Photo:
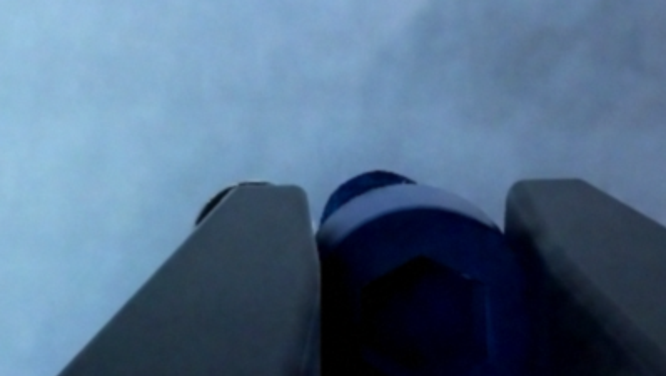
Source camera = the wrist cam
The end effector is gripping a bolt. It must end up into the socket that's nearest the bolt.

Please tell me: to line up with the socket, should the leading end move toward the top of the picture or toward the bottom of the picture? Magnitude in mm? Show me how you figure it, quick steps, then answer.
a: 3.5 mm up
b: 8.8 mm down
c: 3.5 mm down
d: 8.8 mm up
Leading end at (378, 229), socket at (254, 243)
Gap along the axis ≈ 14.4 mm
Pushed straight in, it lands at (359, 195)
Its miss has a component of 47.7 px toward the top of the picture
Scale that way ≈ 13.45 px/mm
Offset = 47.7 / 13.45 = 3.5 mm
So: c

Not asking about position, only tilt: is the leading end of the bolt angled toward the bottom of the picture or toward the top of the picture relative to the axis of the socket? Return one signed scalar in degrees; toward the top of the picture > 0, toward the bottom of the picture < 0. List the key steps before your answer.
Leading end at (378, 229)
20 mm back along its center line: (407, 292)
If it were straight, that would be at (414, 290)
The difference has a component of 2.2 px toward the bottom of the picture
At about 17.76 px/mm, that's 2.2 / 17.76 = 0.1 mm
Its back end leans asin(0.1 / 20) = 0° that way
So: 0

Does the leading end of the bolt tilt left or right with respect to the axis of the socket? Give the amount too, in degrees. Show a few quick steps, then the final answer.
Leading end at (378, 229)
20 mm back along its center line: (407, 292)
If it were straight, that would be at (414, 290)
The difference has a component of 6.2 px left
At about 17.92 px/mm, that's 6.2 / 17.92 = 0.3 mm
Its back end leans asin(0.3 / 20) = 1° that way, so its leading end points right
So: 1° right

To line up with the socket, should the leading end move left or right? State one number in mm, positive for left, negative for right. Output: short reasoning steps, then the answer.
Leading end at (378, 229), socket at (254, 243)
Gap along the axis ≈ 14.4 mm
Pushed straight in, it lands at (359, 195)
Its miss has a component of 104.3 px right
Scale that way ≈ 13.54 px/mm
Offset = 104.3 / 13.54 = 7.7 mm
So: 7.7

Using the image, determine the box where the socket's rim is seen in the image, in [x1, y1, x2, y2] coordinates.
[194, 182, 315, 303]

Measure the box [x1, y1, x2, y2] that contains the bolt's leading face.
[318, 169, 438, 288]

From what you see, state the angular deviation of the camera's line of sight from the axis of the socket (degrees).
10

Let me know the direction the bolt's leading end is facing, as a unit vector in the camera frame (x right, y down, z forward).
[0.02, -0.06, 1.00]

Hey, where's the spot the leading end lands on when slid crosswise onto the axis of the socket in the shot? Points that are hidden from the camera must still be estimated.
(262, 282)
